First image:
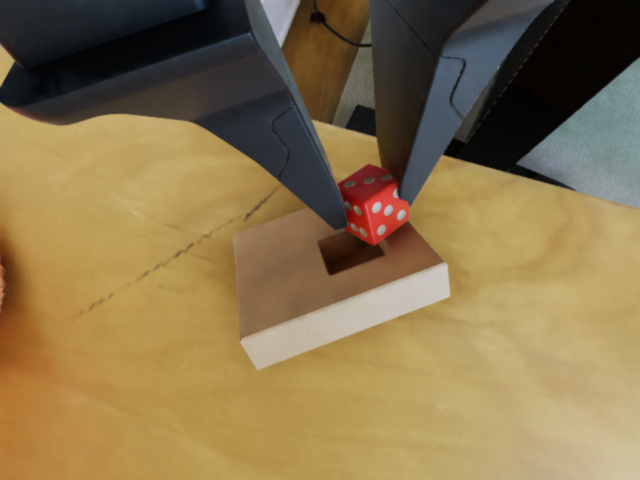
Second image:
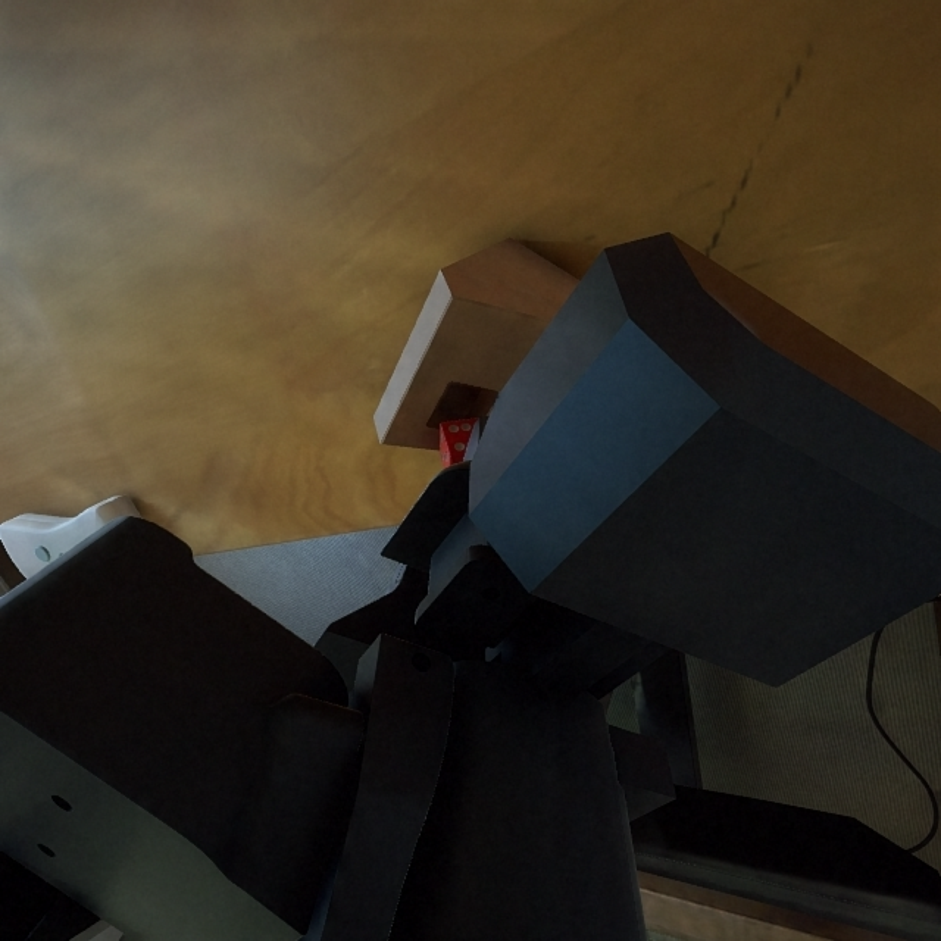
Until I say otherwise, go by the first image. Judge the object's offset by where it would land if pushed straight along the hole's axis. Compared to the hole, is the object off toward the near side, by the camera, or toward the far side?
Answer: Toward the far side, 5 mm.
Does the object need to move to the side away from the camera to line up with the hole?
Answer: No
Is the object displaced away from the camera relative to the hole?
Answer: Yes
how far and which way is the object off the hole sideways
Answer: 8 mm right
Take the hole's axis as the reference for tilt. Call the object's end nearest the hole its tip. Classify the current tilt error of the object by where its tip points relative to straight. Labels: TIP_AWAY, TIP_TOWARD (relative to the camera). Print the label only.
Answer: TIP_AWAY
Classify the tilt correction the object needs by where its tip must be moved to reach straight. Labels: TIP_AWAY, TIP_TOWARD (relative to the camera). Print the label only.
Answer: TIP_TOWARD
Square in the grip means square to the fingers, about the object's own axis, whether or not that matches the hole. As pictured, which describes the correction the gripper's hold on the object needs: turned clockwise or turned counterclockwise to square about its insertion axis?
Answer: It needs to be turned clockwise.
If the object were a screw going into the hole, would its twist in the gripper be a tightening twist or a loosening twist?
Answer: It would be a loosening twist of 29 degrees.
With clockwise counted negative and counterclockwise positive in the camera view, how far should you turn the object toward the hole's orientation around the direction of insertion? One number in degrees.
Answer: -24°
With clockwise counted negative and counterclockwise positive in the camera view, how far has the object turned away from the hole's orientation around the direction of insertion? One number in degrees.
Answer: +24°
